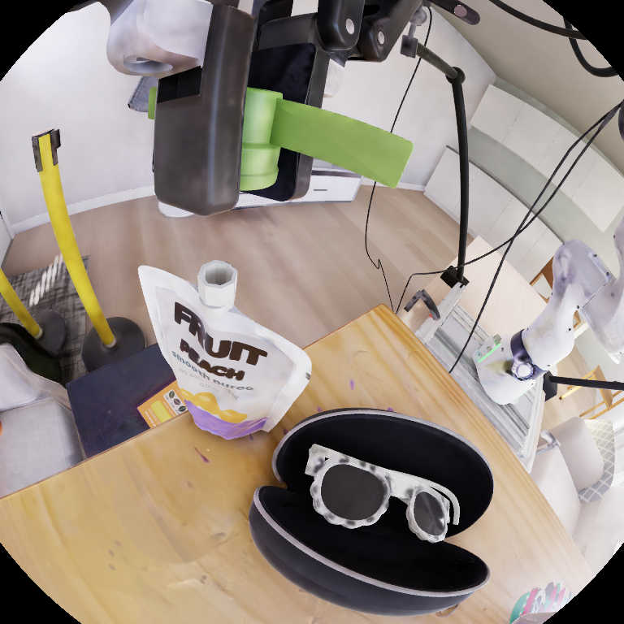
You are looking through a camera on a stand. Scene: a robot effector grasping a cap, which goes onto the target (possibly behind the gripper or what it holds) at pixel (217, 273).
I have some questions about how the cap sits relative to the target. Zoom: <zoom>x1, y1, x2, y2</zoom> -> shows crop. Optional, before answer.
<zoom>60, 10, 350, 300</zoom>
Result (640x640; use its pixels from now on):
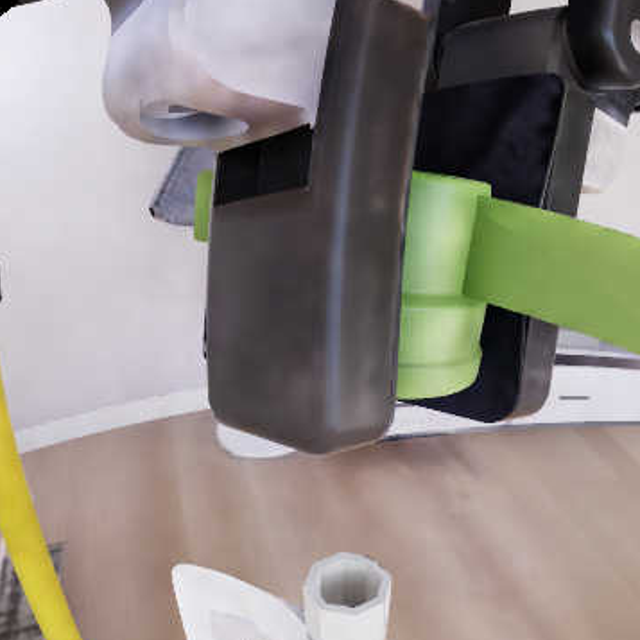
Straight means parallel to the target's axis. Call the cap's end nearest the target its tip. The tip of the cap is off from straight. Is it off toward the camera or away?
toward
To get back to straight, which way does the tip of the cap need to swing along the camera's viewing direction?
Away from the camera
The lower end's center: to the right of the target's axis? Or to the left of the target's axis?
right
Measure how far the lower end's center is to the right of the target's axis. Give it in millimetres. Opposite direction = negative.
2
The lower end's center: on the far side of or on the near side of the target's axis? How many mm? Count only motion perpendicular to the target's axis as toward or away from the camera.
3 mm to the near side
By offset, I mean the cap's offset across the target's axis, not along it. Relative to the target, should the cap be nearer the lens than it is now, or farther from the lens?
Farther
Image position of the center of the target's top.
(348, 581)
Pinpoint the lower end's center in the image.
(387, 366)
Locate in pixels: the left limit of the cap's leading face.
(298, 363)
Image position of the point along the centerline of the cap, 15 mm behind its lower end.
(409, 222)
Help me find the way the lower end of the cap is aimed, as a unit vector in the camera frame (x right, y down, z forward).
[-0.25, 0.66, 0.71]
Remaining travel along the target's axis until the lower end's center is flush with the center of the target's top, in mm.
33 mm
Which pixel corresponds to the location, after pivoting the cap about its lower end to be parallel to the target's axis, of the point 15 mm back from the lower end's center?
(412, 224)
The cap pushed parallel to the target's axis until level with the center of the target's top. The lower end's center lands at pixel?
(363, 595)
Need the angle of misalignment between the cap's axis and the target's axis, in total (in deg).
4
